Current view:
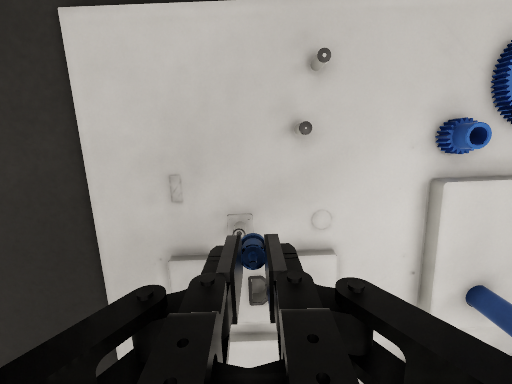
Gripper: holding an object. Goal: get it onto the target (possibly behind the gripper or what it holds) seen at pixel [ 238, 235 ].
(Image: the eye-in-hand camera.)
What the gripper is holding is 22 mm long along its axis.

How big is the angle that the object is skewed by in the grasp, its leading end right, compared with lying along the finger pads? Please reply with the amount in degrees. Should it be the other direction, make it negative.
0

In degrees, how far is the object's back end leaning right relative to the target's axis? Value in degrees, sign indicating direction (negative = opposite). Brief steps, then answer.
Leading end at (253, 245)
20 mm back along its center line: (252, 262)
If it were straight, that would be at (253, 262)
The difference has a component of 0.2 px left
At about 2.17 px/mm, that's 0.2 / 2.17 = 0.1 mm
Its back end leans asin(0.1 / 20) = 0° that way
Answer: 0

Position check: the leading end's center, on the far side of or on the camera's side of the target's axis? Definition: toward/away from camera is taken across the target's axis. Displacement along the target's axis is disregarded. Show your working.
Leading end at (253, 245), target at (238, 235)
Gap along the axis ≈ 24.6 mm
Pushed straight on, it lands at (253, 229)
Its miss has a component of 6.7 px towards the camera
Scale that way ≈ 1.5 px/mm
Offset = 6.7 / 1.5 = 4.5 mm
Answer: Camera's side
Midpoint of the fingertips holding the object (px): (252, 259)
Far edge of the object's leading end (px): (252, 257)
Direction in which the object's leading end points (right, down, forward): [0.00, -0.19, 0.98]
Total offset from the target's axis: 9.8 mm
